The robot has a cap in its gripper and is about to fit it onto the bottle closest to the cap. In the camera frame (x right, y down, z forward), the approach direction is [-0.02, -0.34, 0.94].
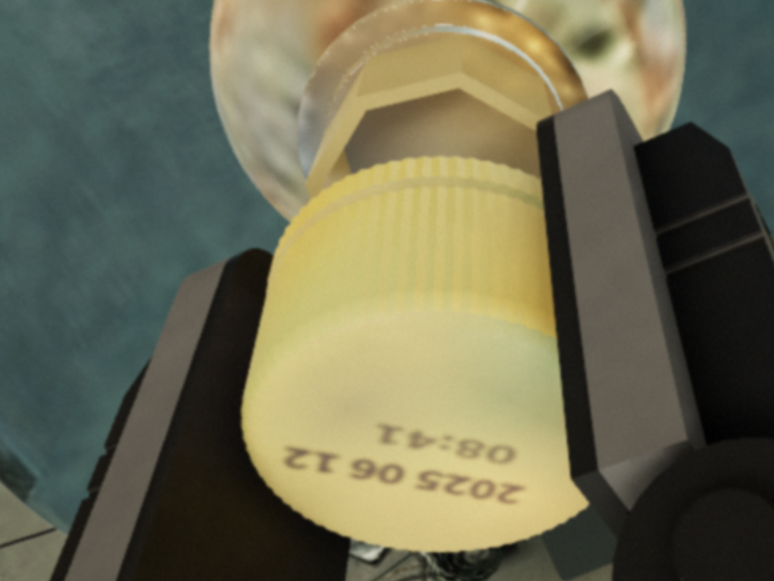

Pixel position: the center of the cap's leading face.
(443, 290)
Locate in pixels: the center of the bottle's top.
(442, 200)
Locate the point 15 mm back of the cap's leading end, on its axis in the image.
(438, 430)
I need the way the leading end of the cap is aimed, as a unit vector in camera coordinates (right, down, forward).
[-0.01, -0.56, 0.83]
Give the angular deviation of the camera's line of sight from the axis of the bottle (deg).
25.5 degrees
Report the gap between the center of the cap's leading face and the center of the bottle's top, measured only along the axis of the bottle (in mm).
6 mm
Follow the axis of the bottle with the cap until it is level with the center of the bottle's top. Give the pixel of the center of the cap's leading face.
(445, 259)
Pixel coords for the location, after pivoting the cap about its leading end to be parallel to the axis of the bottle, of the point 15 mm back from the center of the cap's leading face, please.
(438, 394)
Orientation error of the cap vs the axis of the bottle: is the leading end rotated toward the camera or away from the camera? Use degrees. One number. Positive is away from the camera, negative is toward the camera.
-14.1
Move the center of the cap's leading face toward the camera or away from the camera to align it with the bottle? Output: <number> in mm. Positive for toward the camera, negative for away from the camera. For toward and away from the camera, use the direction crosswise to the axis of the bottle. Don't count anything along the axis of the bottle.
6
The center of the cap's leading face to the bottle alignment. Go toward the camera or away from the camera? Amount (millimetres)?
Toward, 6 mm
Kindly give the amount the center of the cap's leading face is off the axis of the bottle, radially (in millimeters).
6 mm
